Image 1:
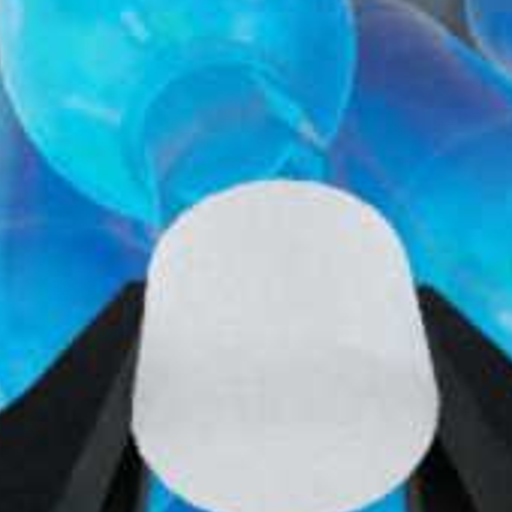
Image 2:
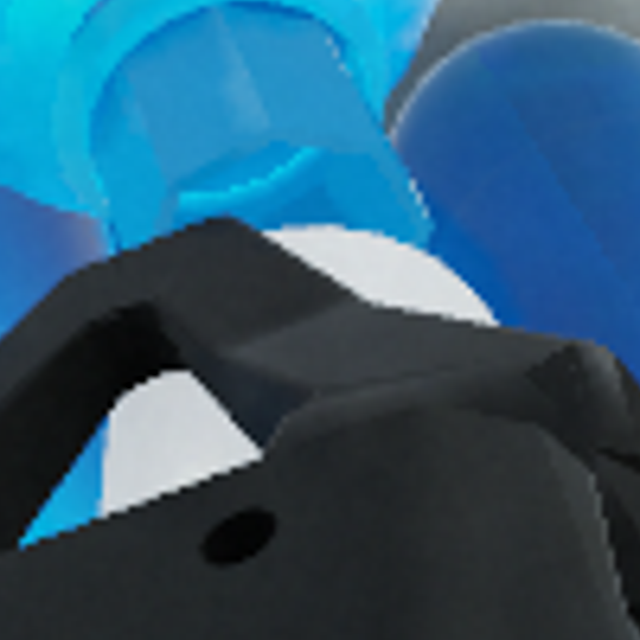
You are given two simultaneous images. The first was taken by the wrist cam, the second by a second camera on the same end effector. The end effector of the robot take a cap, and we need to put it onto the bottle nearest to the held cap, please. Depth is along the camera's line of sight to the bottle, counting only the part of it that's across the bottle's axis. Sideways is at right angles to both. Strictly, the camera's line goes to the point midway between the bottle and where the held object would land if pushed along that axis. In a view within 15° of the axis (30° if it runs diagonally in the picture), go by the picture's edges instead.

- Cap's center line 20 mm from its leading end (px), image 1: [285, 412]
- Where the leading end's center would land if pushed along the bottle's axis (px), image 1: [249, 218]
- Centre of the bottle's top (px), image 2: [285, 255]
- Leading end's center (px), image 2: [314, 407]
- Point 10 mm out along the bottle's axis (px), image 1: [263, 237]
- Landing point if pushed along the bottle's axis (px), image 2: [259, 269]
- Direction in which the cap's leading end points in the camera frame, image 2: [0.00, -0.37, 0.93]
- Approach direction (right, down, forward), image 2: [-0.21, -0.46, 0.87]
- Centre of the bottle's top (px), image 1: [248, 202]
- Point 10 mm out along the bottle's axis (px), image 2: [314, 327]
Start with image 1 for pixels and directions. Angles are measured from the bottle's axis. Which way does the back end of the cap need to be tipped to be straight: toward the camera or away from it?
The back end needs to be tipped toward the camera.
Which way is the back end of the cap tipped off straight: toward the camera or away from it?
The back end is tipped away from the camera.
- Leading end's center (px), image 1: [278, 287]
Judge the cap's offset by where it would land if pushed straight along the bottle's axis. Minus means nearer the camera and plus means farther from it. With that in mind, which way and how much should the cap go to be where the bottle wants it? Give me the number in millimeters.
-2.2 mm
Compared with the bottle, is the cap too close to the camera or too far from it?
Too far
